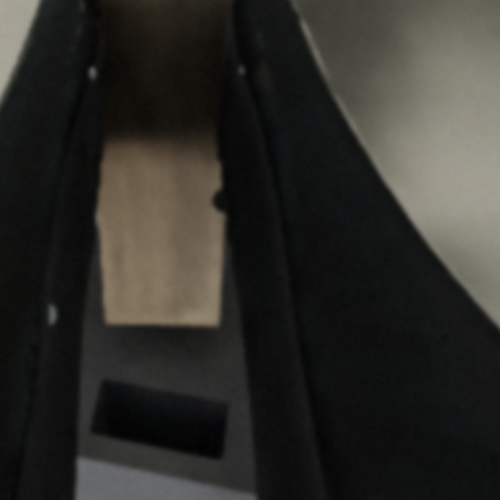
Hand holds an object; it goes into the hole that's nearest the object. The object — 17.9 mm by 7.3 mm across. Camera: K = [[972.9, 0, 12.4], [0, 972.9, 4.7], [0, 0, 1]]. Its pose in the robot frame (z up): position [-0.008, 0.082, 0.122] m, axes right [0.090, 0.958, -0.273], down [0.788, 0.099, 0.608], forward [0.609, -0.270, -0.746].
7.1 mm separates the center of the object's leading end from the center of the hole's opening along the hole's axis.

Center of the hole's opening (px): [159, 418]
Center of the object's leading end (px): [161, 306]
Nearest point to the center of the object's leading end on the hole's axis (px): [158, 392]
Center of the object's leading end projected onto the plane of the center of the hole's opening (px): [162, 332]
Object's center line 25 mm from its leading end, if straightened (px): [157, 202]
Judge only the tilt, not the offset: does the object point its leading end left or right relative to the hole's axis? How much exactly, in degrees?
1° left
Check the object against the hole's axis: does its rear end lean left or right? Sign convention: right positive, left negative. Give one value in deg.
1
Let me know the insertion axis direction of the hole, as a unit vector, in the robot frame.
[1.00, 0.03, 0.00]
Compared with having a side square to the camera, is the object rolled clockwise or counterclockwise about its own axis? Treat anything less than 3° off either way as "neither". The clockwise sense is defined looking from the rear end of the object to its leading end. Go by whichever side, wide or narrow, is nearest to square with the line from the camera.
neither
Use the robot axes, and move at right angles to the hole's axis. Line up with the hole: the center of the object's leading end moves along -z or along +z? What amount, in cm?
1.5 cm +z
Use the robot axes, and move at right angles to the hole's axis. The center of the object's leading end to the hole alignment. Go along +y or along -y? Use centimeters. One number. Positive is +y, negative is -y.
0.2
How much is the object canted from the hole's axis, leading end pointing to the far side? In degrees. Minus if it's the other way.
0
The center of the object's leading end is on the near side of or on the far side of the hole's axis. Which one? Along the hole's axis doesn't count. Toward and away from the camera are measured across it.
Far side
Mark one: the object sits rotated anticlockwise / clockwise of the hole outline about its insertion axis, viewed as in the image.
anticlockwise
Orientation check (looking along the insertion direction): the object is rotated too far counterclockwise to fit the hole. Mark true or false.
True
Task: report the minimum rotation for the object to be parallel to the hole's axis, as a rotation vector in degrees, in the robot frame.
[0, 0, 1]
